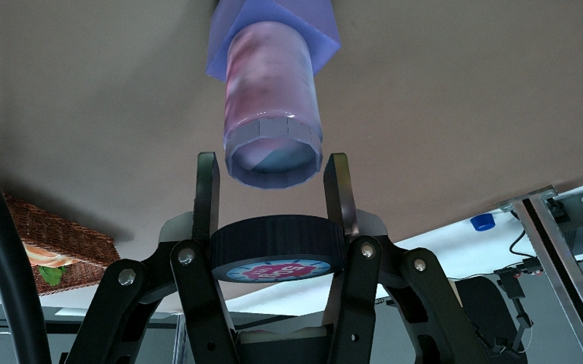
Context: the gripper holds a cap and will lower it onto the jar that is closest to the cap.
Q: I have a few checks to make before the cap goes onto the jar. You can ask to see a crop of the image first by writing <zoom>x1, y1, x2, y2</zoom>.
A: <zoom>160, 70, 410, 320</zoom>
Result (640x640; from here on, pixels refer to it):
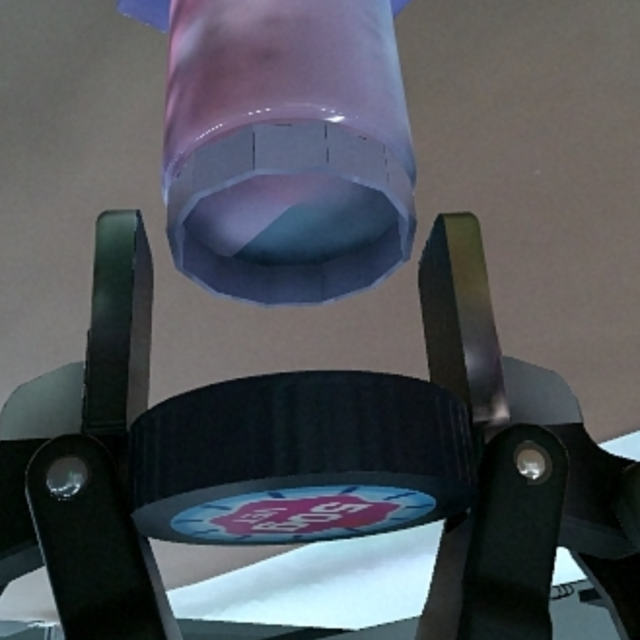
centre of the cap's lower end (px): (300, 428)
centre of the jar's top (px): (292, 246)
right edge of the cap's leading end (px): (464, 416)
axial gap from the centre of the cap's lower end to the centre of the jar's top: 36.3 mm
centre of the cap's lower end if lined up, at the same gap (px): (302, 434)
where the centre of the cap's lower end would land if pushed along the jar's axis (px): (290, 237)
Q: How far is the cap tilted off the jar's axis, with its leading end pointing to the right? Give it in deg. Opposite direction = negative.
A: -1
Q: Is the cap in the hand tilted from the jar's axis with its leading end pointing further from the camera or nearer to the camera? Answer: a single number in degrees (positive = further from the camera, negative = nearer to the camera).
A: -4
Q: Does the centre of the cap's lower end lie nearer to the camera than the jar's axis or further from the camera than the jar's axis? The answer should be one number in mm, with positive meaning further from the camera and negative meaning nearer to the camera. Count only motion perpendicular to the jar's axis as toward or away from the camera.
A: -2.9
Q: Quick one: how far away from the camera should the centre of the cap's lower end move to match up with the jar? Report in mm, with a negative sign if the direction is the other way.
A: 2.9
